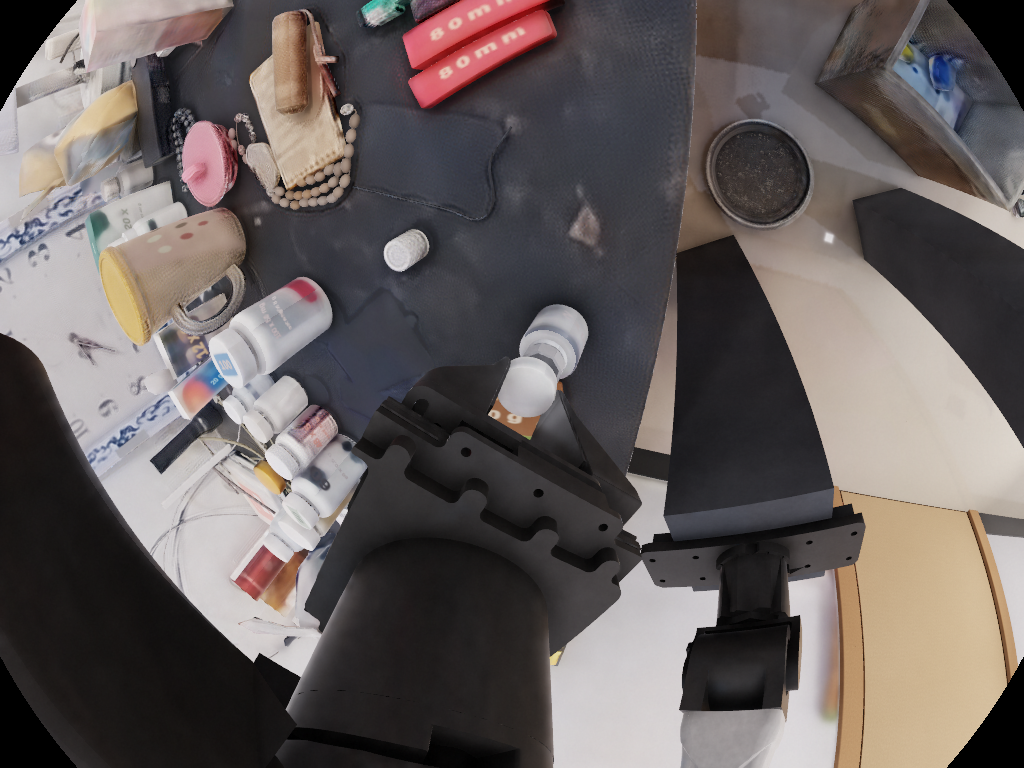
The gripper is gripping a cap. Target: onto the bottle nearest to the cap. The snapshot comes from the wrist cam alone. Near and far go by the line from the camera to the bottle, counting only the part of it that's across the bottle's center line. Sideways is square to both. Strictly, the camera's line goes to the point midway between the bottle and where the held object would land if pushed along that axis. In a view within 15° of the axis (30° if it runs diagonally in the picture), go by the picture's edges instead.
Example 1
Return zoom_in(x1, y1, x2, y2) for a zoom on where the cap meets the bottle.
zoom_in(480, 310, 580, 410)
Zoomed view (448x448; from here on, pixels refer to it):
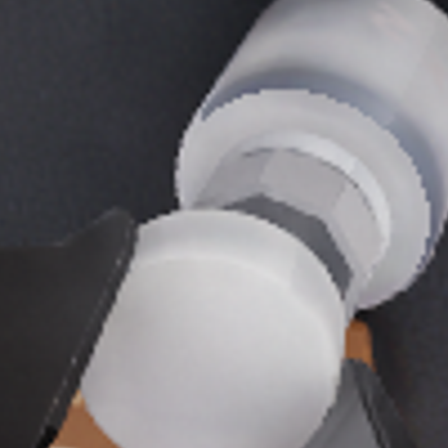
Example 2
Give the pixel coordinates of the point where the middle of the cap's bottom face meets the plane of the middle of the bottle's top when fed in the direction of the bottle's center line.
(252, 257)
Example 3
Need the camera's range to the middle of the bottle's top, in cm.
19.6 cm
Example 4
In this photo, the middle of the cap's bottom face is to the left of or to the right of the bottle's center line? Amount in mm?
left, 2 mm
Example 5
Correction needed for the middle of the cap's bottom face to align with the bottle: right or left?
right
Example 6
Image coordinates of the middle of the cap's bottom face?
(218, 317)
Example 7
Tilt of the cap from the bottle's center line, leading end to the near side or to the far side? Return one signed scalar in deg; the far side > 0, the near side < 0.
9.4
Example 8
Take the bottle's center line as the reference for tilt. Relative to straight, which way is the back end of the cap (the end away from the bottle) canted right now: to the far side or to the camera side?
Camera side
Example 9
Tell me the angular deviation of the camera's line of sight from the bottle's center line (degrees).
38.5°
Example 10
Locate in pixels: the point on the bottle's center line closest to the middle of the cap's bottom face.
(236, 328)
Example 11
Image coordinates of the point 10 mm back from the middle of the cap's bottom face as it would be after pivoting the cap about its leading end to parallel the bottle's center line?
(186, 374)
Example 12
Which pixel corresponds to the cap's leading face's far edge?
(169, 412)
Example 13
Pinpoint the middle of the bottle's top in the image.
(269, 267)
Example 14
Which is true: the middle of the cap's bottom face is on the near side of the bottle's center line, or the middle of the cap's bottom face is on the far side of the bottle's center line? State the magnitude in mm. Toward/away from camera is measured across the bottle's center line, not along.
0 mm
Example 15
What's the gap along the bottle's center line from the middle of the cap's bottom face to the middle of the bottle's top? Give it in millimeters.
12 mm
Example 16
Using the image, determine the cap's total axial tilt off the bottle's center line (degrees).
11.6°
